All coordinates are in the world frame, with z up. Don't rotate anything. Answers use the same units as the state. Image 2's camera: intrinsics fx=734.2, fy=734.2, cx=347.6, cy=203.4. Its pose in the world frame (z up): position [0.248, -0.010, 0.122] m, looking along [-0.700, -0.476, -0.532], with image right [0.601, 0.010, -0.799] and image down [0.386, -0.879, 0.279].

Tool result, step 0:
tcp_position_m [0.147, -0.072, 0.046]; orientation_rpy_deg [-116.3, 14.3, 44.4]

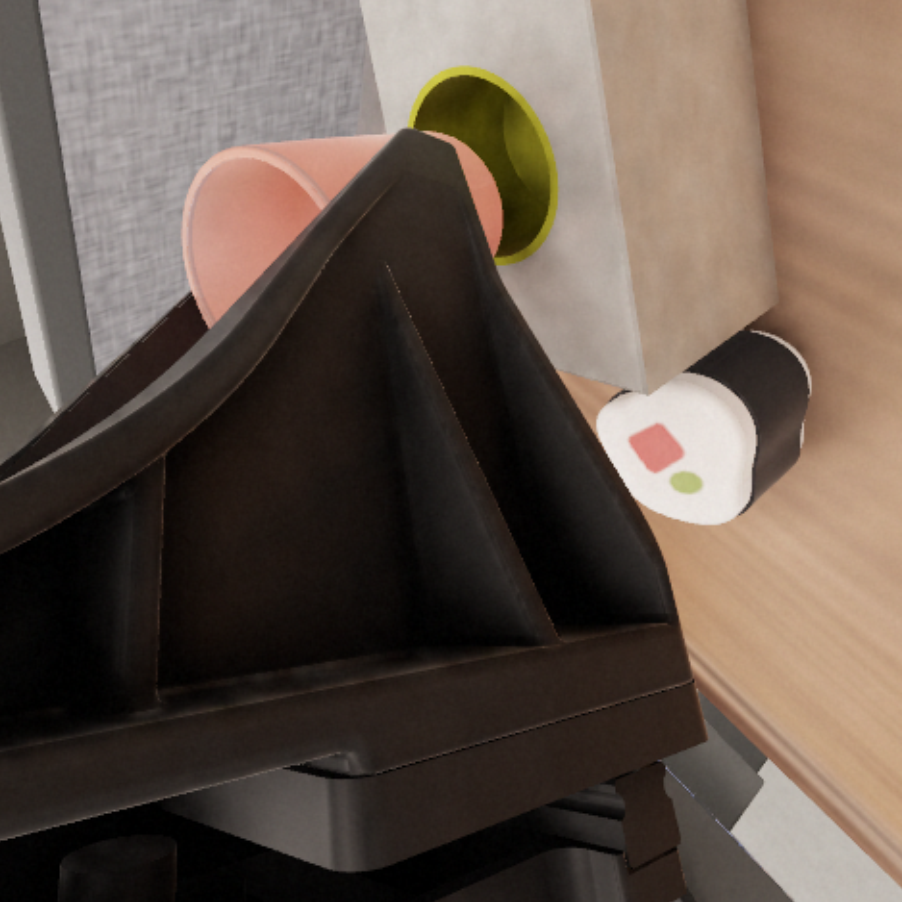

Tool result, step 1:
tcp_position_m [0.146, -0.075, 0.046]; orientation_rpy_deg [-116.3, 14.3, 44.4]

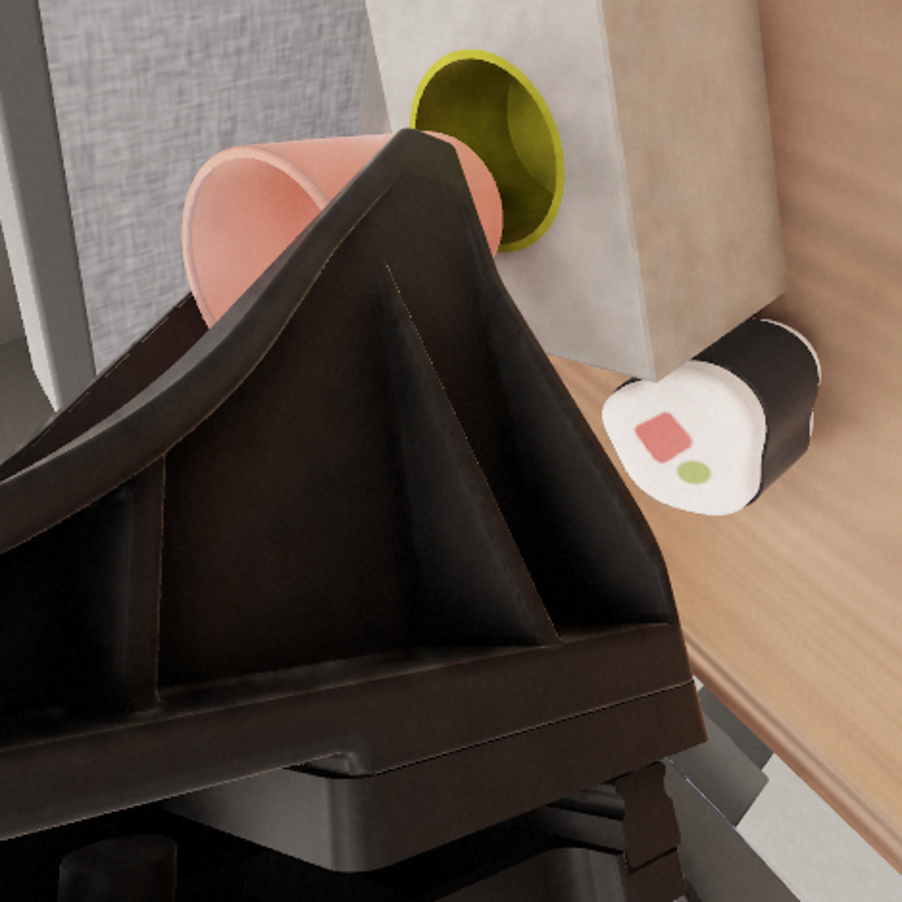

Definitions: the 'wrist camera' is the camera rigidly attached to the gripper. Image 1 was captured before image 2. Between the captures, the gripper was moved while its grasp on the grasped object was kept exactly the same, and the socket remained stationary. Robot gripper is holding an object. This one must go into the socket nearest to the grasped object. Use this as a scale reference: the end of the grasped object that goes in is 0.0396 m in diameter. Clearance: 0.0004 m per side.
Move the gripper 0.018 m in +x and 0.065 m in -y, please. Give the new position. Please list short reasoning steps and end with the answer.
Now at [0.146, -0.075, 0.046]
Move by [0.018, -0.065, 0.000]
x: 0.146 + 0.018 = 0.164
y: -0.075 - 0.065 = -0.140
z: 0.046 + 0.000 = 0.046
Answer: [0.164, -0.140, 0.046]

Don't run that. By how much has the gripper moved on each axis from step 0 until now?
[-0.001, -0.003, 0.000]
